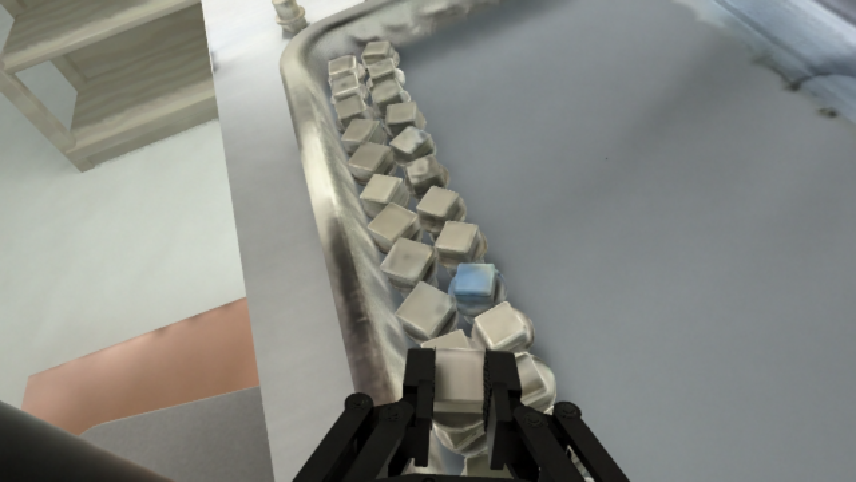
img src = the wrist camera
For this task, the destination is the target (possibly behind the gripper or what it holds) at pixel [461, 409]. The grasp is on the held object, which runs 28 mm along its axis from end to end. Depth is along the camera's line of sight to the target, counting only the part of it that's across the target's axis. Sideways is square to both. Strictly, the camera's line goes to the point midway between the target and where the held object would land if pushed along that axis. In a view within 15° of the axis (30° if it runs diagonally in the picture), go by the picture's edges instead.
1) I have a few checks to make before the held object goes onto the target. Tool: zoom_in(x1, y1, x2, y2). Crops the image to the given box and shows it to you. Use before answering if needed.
zoom_in(380, 302, 560, 482)
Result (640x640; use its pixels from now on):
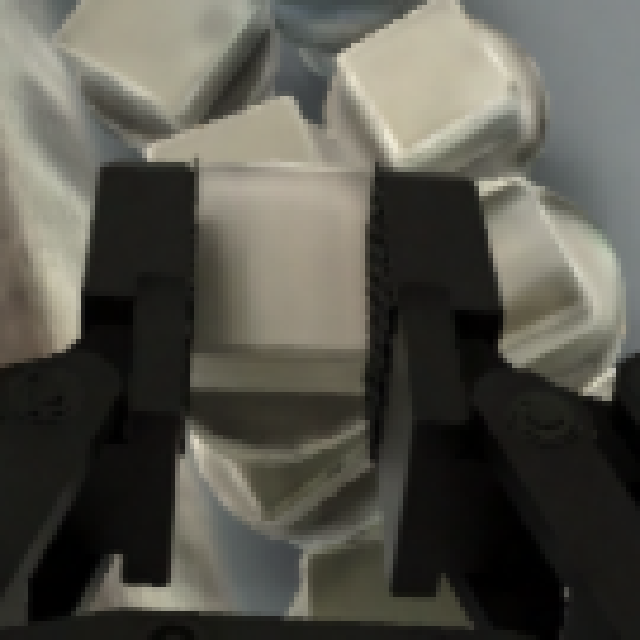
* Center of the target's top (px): (290, 382)
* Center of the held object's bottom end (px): (264, 369)
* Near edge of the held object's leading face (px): (304, 463)
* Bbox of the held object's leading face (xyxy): [165, 274, 362, 469]
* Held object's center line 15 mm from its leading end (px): (271, 312)
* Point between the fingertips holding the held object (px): (278, 209)
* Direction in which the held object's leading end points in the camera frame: [-0.01, 0.60, 0.80]
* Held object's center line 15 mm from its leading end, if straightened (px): (235, 308)

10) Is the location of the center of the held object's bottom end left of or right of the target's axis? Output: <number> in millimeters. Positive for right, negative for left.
-1.9

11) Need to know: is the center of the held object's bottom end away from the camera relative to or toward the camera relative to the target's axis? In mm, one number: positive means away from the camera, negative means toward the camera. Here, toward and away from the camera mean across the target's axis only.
-3.9

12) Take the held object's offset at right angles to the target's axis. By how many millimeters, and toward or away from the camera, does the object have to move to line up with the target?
3.9 mm away from the camera.

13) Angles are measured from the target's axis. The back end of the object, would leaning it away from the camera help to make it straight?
Yes

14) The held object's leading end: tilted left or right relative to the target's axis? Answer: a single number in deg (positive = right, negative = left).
-11
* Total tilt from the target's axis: 13°
